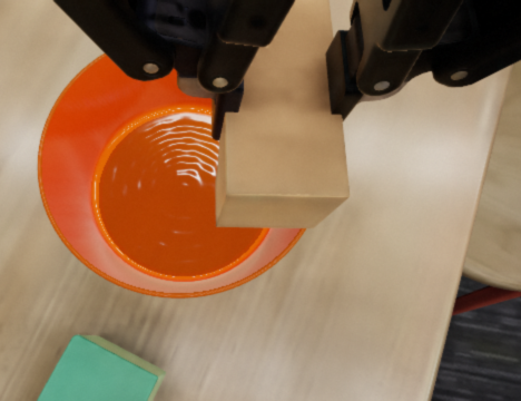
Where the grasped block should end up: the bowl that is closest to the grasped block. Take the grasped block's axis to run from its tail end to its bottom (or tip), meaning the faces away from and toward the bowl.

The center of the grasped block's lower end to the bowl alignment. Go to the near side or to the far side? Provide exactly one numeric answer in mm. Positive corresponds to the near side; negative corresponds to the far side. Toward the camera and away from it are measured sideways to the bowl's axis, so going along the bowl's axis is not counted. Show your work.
Bottom at (260, 137), bowl at (181, 151)
Gap along the axis ≈ 5.8 mm
Pushed straight in, it lands at (259, 143)
Its miss has a component of 13.5 px to the far side
Scale that way ≈ 2.19 px/mm
Offset = 13.5 / 2.19 = 6.2 mm
Answer: 6.2

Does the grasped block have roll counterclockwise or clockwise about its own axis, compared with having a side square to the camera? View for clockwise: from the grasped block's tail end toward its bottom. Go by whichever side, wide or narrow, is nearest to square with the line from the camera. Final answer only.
counterclockwise

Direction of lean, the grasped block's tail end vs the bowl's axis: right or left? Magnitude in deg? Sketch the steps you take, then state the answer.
Bottom at (260, 137)
30 mm back along its center line: (276, 99)
If it were straight, that would be at (271, 98)
The difference has a component of 5.0 px right
At about 2.94 px/mm, that's 5.0 / 2.94 = 1.7 mm
Its tail end leans asin(1.7 / 30) = 3° that way, so its bottom points left
Answer: right, 3°

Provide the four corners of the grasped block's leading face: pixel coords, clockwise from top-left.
(214, 56), (300, 58), (313, 229), (215, 227)

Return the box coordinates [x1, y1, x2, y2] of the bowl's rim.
[42, 35, 320, 293]

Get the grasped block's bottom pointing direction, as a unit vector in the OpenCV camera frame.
[-0.04, 0.30, 0.95]

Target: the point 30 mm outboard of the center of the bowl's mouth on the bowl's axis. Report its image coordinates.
(176, 116)

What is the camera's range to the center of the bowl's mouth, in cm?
18.9 cm

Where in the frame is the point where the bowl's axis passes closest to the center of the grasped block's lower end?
(180, 145)
